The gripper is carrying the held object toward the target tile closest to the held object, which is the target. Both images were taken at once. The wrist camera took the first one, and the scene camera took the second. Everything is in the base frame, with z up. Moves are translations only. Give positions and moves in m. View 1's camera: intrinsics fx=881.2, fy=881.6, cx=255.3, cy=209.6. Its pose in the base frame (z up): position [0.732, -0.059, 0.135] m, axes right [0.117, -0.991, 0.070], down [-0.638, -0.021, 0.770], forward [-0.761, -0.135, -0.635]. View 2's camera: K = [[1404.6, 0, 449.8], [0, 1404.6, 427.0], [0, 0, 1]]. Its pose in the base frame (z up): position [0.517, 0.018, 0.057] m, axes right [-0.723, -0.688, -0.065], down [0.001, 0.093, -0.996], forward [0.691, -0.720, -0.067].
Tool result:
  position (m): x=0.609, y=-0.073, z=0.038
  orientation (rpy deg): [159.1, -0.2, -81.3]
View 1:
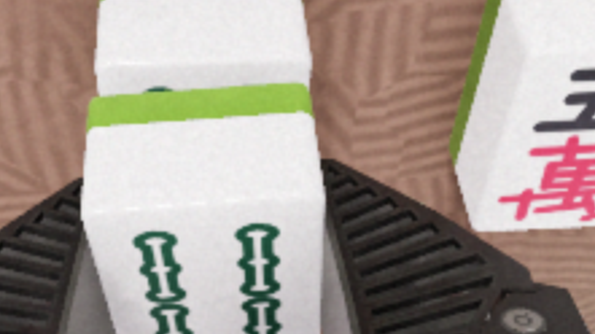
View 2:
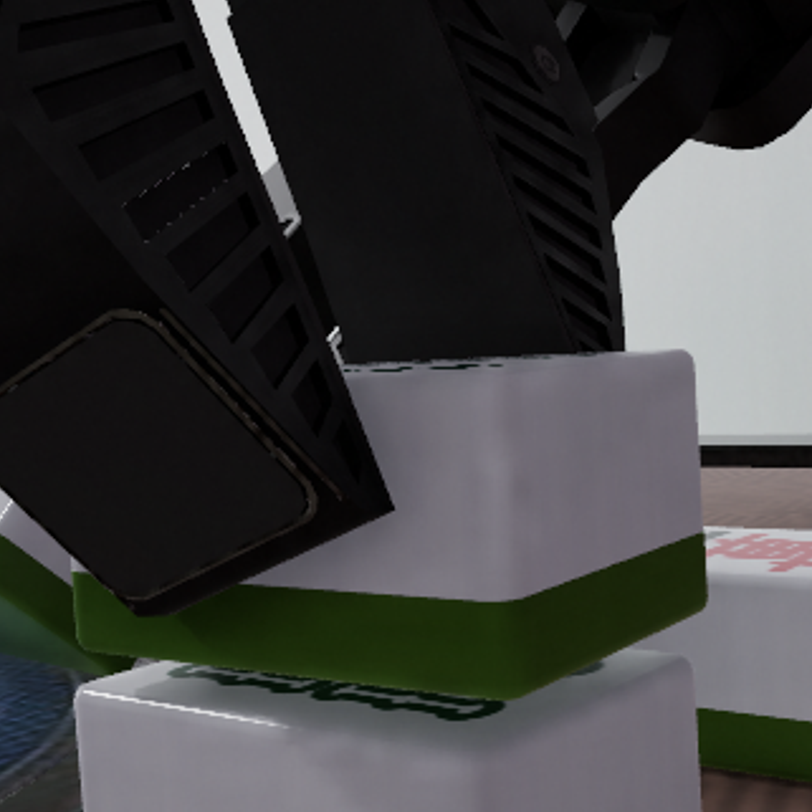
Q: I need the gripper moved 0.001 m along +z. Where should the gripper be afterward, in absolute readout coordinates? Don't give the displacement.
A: x=0.609, y=-0.073, z=0.039
